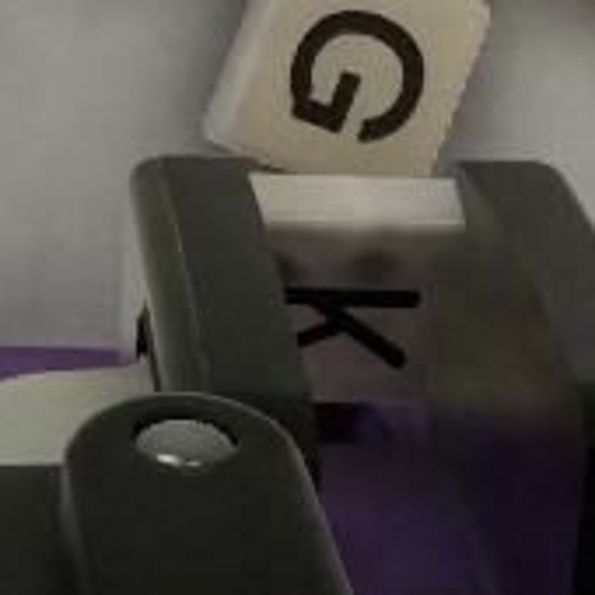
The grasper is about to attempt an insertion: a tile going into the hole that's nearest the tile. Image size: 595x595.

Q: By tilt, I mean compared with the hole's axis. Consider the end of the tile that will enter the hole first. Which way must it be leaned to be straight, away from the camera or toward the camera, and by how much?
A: Toward the camera, 26°
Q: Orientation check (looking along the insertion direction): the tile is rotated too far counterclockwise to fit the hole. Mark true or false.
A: False
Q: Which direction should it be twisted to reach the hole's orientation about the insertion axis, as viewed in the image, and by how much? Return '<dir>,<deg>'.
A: counterclockwise,10
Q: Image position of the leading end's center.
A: (308, 381)
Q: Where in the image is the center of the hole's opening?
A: (235, 415)
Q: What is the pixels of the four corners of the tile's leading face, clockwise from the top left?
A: (171, 350), (440, 359), (448, 413), (173, 404)
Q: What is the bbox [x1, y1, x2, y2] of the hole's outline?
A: [72, 386, 401, 444]
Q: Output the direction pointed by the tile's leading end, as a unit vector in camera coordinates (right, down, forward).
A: [-0.01, 0.71, 0.70]
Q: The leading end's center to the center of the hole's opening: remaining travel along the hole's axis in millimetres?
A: 3.5 mm
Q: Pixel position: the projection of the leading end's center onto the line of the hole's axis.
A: (243, 371)
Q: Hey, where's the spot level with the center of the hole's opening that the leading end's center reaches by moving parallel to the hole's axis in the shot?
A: (300, 424)
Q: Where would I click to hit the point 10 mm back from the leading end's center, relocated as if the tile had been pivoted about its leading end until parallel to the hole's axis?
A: (331, 252)
